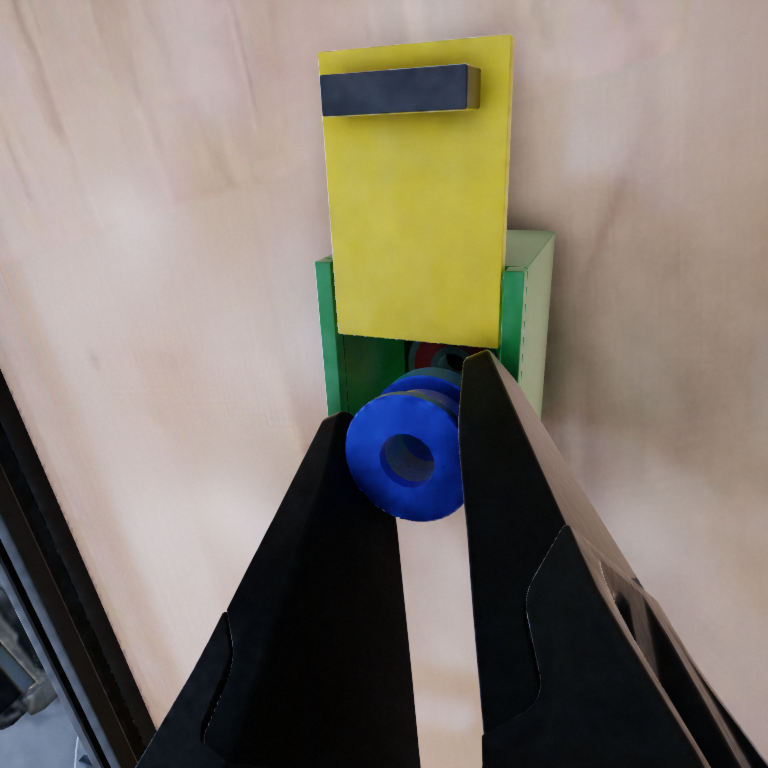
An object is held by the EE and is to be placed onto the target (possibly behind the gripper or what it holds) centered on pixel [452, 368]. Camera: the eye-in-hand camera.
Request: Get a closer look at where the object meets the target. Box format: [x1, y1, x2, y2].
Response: [320, 310, 580, 570]
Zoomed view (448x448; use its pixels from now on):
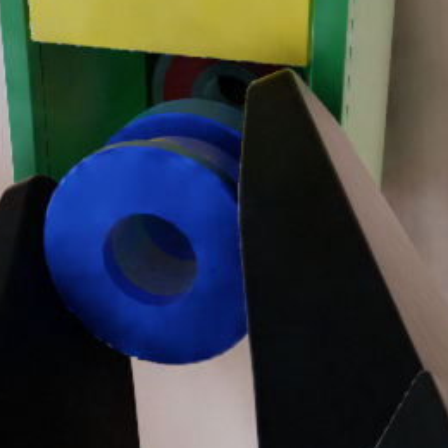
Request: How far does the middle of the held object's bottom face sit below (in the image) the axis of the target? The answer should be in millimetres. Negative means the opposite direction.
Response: 0.5
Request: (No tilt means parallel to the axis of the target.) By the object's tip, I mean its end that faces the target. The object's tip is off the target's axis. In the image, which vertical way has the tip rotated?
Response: Down
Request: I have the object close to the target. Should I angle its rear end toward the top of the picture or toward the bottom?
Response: Bottom
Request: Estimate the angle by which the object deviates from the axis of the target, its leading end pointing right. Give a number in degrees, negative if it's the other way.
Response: 1
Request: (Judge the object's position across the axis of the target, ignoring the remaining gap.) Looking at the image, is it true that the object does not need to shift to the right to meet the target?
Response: Yes
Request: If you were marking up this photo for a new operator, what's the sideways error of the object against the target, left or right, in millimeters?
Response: Right, 3.9 mm
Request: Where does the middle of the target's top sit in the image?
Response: (227, 100)
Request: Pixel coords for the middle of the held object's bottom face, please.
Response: (202, 198)
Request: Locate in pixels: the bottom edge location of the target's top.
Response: (223, 173)
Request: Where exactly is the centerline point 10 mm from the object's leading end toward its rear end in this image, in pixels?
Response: (165, 240)
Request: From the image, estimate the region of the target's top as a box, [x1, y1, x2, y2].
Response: [150, 22, 309, 173]
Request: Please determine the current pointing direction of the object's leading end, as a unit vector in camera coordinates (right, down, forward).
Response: [0.39, -0.31, 0.87]
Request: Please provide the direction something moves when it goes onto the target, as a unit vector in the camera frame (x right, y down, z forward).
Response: [0.37, -0.39, 0.84]
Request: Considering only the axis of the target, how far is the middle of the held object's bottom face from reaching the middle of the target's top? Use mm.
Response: 22.8 mm
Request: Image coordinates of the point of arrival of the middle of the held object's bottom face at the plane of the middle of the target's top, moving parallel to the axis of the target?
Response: (261, 109)
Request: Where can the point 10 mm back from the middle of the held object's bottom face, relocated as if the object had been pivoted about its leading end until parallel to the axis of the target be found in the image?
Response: (168, 249)
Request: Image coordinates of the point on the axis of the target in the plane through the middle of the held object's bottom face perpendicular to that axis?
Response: (163, 186)
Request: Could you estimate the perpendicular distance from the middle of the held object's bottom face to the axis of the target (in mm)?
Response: 4.0
